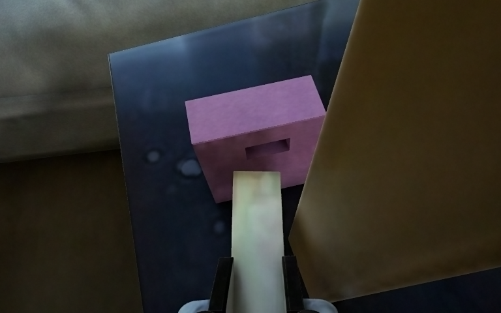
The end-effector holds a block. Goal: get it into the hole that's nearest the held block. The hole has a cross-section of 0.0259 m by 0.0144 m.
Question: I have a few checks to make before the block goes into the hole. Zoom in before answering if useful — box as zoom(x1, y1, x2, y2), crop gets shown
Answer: zoom(80, 50, 340, 310)
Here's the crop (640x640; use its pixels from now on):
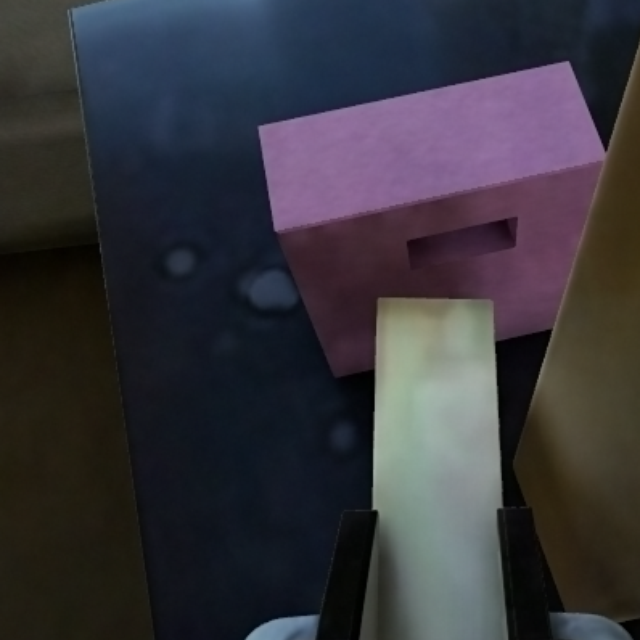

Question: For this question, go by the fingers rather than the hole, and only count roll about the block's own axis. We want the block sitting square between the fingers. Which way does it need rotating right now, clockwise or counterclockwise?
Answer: It needs rotating counterclockwise, by 6°.

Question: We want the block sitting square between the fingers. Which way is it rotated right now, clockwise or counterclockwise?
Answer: Right now it's rotated clockwise, by 6°.

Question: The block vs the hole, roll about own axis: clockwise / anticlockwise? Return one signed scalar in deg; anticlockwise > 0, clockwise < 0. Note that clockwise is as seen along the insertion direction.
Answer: -6

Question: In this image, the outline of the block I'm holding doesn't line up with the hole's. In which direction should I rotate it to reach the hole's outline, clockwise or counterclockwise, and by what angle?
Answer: Counterclockwise, 6°.

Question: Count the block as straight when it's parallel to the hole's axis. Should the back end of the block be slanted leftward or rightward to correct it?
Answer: It should be slanted rightward.

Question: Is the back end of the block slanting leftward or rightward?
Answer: It slants leftward.

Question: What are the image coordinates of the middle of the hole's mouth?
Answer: (462, 244)

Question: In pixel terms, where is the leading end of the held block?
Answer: (433, 311)

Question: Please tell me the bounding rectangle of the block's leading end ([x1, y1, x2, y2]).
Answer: [376, 296, 493, 324]

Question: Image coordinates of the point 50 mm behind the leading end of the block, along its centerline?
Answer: (436, 541)

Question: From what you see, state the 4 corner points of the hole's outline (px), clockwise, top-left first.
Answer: (406, 240), (517, 216), (515, 247), (410, 270)

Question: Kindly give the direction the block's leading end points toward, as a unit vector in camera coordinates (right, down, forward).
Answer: [0.00, -0.88, 0.48]

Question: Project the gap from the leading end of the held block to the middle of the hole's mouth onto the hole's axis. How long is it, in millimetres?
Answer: 15 mm

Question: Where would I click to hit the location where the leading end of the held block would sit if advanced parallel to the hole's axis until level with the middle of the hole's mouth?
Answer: (418, 254)

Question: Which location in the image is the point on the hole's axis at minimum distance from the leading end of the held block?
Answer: (478, 300)

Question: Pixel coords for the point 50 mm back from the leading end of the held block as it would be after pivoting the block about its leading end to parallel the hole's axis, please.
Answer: (489, 535)
